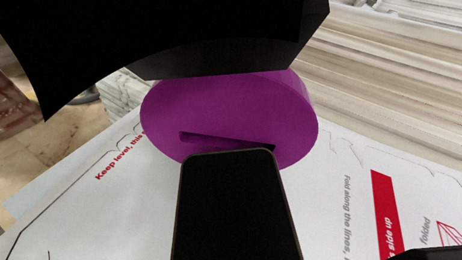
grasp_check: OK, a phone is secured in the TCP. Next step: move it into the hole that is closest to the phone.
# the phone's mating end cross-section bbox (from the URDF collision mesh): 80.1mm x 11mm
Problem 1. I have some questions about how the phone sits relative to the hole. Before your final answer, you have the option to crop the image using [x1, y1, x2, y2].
[70, 70, 260, 260]
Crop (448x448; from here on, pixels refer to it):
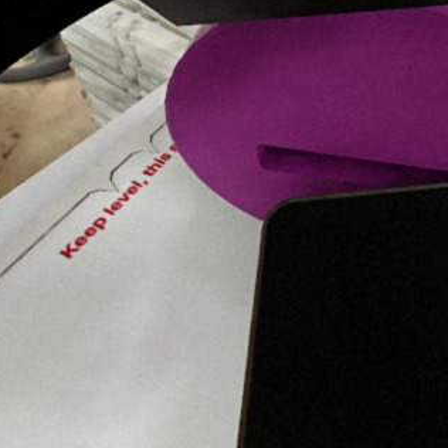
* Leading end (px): (371, 194)
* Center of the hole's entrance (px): (370, 173)
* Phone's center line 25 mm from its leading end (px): (376, 257)
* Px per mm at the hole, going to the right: 2.6
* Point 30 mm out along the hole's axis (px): (362, 247)
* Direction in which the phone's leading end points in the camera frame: [-0.08, -0.78, 0.62]
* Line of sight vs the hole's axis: 57°
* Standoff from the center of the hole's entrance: 6 mm
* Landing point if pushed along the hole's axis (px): (373, 179)
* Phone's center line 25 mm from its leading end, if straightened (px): (364, 257)
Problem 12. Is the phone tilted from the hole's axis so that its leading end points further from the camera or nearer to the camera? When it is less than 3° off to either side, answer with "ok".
ok
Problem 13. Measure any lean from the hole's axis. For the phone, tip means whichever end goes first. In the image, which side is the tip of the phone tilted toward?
Left
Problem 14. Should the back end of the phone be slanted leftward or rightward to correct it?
It should be slanted leftward.
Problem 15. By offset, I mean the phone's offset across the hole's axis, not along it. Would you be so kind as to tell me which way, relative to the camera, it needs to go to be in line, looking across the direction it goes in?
Toward the camera
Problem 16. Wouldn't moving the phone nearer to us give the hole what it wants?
Yes
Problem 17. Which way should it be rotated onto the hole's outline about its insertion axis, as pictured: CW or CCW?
CW
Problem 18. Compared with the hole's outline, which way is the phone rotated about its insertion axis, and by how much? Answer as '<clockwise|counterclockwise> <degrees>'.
counterclockwise 10
